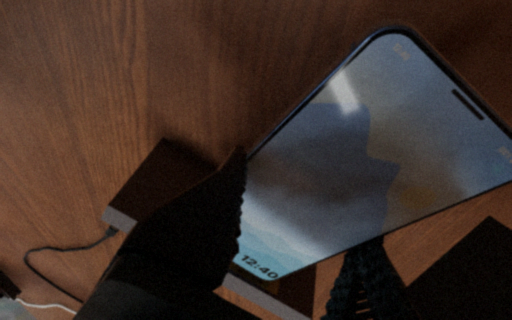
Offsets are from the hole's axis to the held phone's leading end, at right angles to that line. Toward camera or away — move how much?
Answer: 3.4 mm away from the camera.
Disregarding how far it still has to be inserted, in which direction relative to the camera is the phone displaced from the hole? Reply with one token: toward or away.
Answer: toward
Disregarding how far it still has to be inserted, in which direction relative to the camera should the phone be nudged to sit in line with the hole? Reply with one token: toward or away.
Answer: away
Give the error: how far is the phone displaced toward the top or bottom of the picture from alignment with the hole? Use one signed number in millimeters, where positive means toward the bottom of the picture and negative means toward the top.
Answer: -2.4 mm
